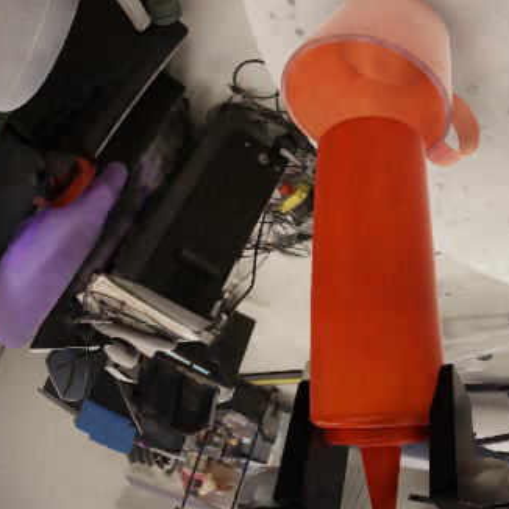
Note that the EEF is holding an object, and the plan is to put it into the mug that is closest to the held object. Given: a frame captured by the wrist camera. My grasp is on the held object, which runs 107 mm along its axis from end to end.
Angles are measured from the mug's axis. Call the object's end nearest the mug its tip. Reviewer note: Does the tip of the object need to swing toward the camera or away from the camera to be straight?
The tip needs to swing 3° away from the camera.

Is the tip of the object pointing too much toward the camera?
Yes

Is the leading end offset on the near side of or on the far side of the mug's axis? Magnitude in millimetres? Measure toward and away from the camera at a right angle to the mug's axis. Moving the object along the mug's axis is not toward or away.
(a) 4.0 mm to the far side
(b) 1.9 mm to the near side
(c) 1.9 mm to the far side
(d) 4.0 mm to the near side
a
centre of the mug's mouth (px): [362, 109]
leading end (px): [370, 142]
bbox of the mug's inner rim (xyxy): [286, 41, 444, 163]
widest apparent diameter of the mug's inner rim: 163 px
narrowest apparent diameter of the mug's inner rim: 114 px
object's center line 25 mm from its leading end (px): [372, 214]
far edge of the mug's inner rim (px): [346, 156]
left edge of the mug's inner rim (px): [286, 81]
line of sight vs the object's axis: 55°
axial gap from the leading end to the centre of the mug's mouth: 8.8 mm
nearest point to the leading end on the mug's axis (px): [355, 128]
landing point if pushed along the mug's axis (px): [377, 123]
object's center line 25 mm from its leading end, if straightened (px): [349, 206]
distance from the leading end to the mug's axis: 7.3 mm
